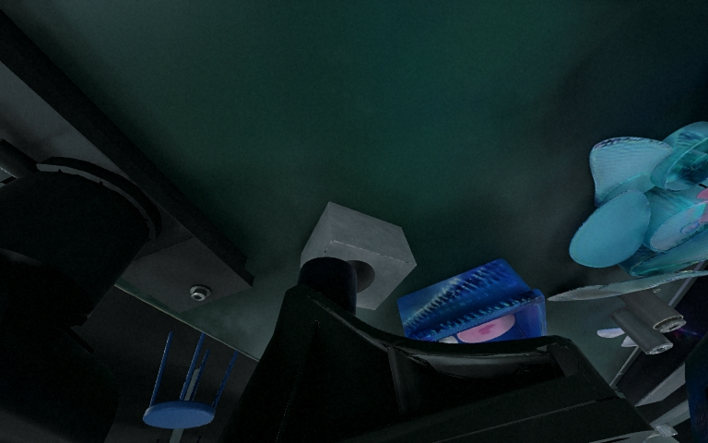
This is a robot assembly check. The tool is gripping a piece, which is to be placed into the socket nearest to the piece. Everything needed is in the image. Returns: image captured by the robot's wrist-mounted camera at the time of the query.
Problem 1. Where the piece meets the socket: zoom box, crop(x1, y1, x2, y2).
crop(250, 180, 420, 350)
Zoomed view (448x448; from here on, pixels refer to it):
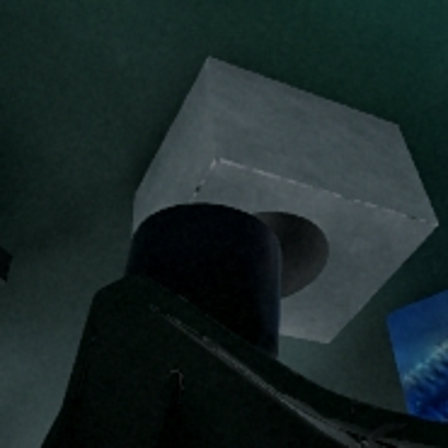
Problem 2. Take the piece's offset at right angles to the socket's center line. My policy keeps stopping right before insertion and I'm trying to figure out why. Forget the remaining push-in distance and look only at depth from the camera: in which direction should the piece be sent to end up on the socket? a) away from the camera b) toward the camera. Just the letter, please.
a
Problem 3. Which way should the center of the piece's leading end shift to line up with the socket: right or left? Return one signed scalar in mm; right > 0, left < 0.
14
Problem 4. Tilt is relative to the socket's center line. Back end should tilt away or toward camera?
toward
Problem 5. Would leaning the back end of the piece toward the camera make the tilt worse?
No
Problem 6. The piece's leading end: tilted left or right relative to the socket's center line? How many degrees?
Right, 9°
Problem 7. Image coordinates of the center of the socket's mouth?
[261, 260]
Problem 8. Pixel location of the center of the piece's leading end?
[206, 249]
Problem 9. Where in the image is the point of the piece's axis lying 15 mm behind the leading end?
[199, 303]
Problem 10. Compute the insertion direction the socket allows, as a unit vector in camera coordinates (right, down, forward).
[-0.12, -0.62, 0.78]
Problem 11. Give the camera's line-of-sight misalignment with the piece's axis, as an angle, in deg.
56°
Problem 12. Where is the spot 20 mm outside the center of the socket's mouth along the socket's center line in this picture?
[268, 321]
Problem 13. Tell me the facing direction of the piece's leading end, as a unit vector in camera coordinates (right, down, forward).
[0.04, -0.68, 0.73]
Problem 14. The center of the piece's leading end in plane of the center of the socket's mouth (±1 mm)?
No
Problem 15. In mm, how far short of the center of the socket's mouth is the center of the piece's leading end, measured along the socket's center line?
13 mm
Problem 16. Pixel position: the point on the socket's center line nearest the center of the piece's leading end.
[265, 297]
